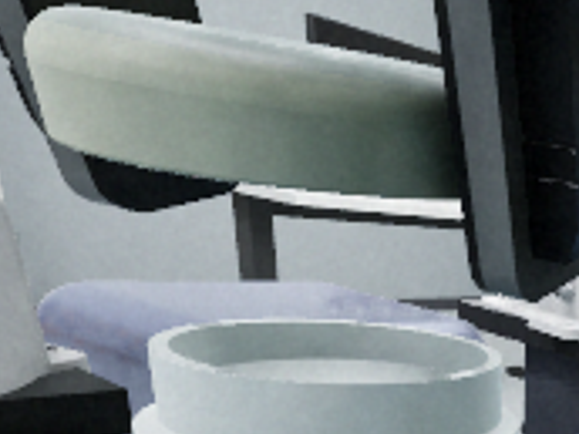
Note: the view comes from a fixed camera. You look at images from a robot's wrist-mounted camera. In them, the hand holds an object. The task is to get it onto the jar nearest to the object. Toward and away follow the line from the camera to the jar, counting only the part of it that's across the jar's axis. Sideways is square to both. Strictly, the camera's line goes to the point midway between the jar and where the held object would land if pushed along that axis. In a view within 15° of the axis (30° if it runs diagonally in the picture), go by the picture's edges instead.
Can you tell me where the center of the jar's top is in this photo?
(343, 347)

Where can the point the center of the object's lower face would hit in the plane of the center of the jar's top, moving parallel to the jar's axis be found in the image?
(340, 347)

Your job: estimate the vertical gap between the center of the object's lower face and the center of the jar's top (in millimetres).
26

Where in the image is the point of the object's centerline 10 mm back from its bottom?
(320, 83)

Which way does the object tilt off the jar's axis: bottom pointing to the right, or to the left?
Right

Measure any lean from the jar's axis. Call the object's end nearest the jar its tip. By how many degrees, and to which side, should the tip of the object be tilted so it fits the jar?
2.7° to the left

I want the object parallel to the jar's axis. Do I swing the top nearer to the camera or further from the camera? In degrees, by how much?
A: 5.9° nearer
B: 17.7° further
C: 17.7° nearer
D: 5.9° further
D

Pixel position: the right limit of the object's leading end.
(536, 186)

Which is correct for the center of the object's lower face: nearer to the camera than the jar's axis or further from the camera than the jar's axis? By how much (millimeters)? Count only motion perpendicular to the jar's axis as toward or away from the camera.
Can't tell exactly from this view: probably between 4 mm nearer and 7 mm further. A closer look or another angle would help.

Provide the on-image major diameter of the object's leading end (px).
494

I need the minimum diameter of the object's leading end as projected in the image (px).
54
